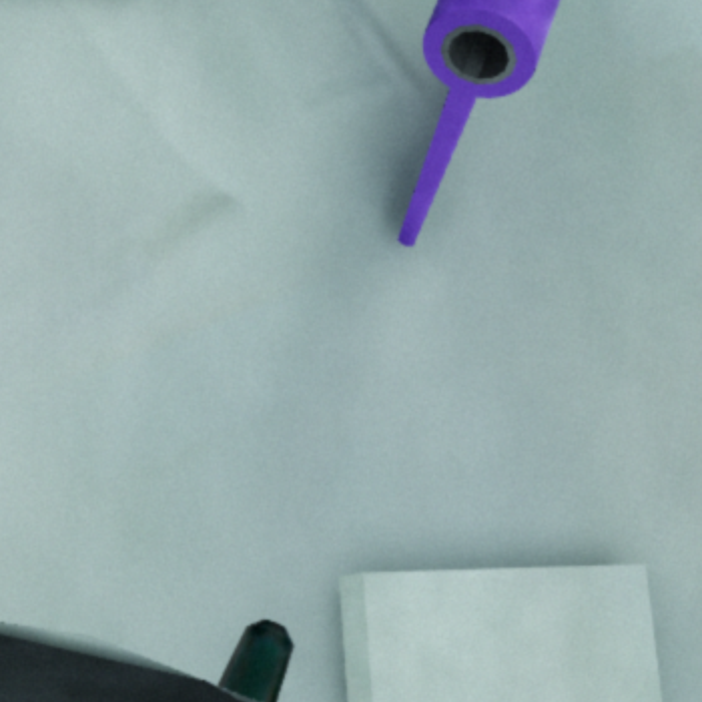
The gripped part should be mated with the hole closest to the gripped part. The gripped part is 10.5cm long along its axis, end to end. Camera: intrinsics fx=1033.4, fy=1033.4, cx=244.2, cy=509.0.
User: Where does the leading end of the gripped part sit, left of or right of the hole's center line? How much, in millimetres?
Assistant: right, 1.7 mm

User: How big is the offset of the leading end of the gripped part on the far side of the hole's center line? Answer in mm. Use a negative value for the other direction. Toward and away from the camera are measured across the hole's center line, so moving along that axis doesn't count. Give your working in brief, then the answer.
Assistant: Leading end at (274, 624), hole at (478, 55)
Gap along the axis ≈ 110.4 mm
Pushed straight in, it lands at (478, 81)
Its miss has a component of 24.6 px away from the camera
Scale that way ≈ 4.03 px/mm
Offset = 24.6 / 4.03 = 6.1 mm
=> +6.1

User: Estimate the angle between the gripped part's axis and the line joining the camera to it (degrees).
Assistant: 78 degrees

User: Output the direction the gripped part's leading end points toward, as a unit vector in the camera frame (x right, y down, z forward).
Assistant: [0.36, -0.88, 0.30]

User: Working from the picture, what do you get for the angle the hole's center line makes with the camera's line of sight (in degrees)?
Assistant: 47 degrees

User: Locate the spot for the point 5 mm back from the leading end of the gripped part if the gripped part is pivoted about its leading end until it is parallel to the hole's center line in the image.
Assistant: (263, 654)

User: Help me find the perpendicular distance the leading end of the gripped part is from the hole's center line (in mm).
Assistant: 6.3 mm
